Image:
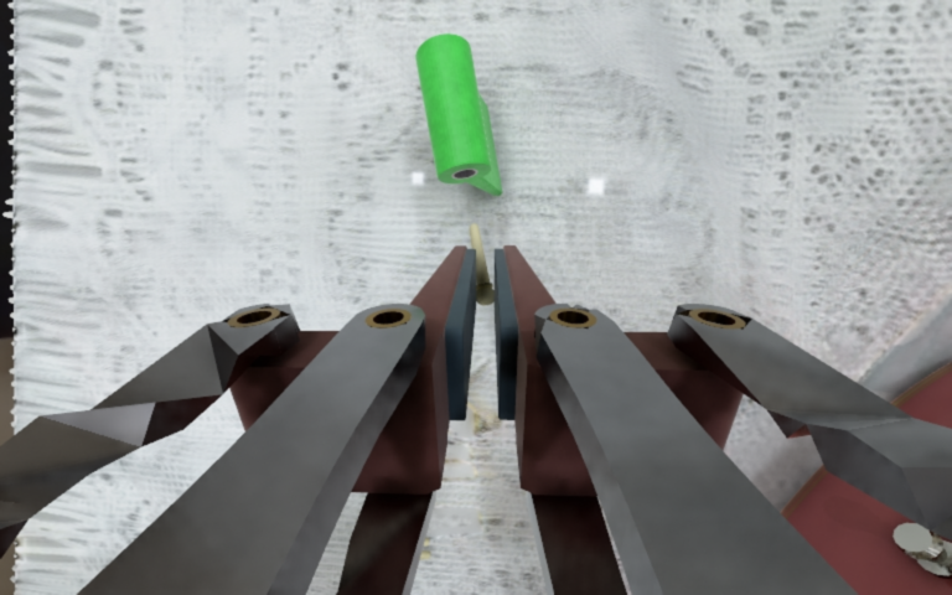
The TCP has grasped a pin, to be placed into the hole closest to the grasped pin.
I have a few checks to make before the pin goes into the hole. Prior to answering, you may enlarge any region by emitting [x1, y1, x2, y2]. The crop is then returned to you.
[380, 150, 560, 330]
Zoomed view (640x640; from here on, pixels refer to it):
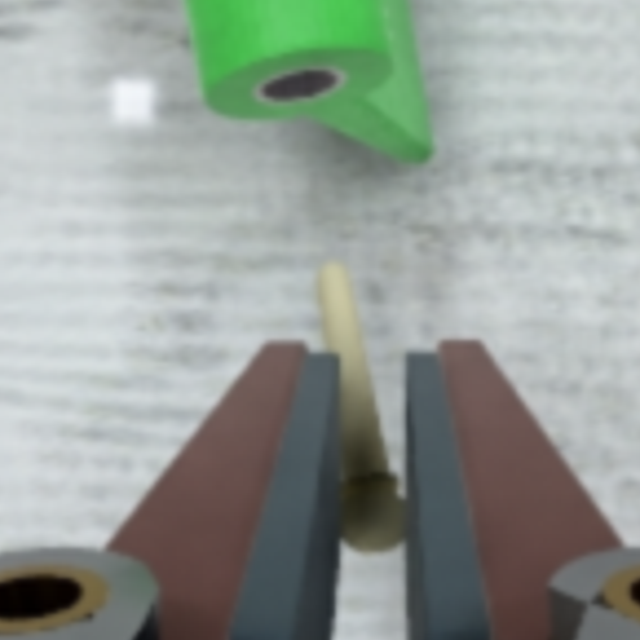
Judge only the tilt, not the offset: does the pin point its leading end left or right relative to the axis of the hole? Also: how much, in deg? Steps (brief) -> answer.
Leading end at [331, 266]
30 mm back along its center line: [378, 551]
If it were straight, that would be at [382, 553]
The difference has a component of 3.0 px left
At about 9.9 px/mm, that's 3.0 / 9.9 = 0.3 mm
Its tail end leans asin(0.3 / 30) = 1° that way, so its leading end points right
So: 1° right
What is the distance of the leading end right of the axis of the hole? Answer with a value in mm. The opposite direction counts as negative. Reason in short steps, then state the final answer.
Leading end at [331, 266], hole at [299, 85]
Gap along the axis ≈ 19.1 mm
Pushed straight in, it lands at [297, 80]
Its miss has a component of 1.2 px left
Scale that way ≈ 9.73 px/mm
Offset = 1.2 / 9.73 = 0.1 mm
So: -0.1
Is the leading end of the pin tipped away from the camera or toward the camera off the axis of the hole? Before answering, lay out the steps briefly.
If it were straight, the pin would be seen about 80° from end-on
It's seen about 67° from end-on
Its tail end leans 80 - 67 = 13° toward the camera, so its leading end points away from the camera
So: Away
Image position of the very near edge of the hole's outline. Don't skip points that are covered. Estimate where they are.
[297, 72]
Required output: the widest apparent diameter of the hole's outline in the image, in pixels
78
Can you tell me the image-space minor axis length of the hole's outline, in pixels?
26
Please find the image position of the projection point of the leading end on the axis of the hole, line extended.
[332, 269]
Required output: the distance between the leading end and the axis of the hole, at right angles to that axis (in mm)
1.8
